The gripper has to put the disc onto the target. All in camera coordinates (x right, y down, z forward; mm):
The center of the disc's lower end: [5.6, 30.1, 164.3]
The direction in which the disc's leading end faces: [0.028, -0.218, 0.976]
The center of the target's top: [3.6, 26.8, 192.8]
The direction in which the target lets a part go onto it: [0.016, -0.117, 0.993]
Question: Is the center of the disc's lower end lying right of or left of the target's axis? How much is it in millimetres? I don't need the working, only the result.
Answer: right, 2 mm
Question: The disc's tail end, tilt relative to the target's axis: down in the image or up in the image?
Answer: down
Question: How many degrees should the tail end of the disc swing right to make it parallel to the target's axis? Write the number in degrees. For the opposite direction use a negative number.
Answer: 1
